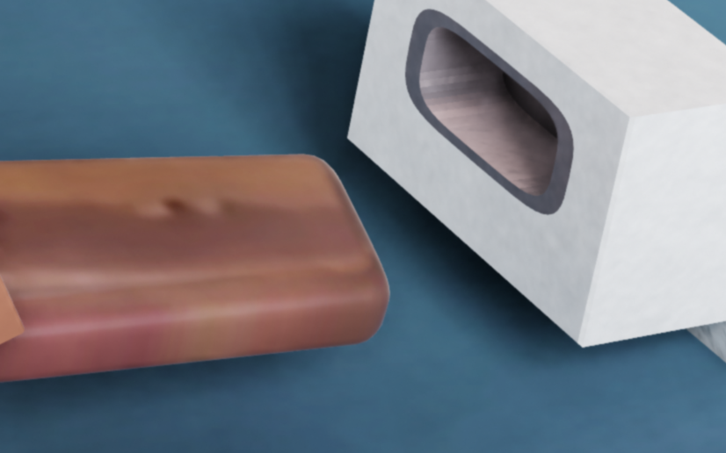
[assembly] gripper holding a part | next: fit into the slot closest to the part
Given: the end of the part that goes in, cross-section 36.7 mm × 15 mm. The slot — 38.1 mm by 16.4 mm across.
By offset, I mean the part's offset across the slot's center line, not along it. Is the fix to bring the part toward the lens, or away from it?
Toward the lens, 3.1 mm.
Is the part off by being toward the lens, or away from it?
Away from the lens, 3.1 mm.
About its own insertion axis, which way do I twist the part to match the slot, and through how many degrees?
Counterclockwise, through 11 degrees.
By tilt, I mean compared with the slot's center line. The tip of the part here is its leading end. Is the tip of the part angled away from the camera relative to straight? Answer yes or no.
no
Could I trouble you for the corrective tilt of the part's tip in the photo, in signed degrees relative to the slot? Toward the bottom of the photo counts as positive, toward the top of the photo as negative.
-5°
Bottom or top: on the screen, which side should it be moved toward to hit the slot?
top
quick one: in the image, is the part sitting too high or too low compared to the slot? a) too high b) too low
b
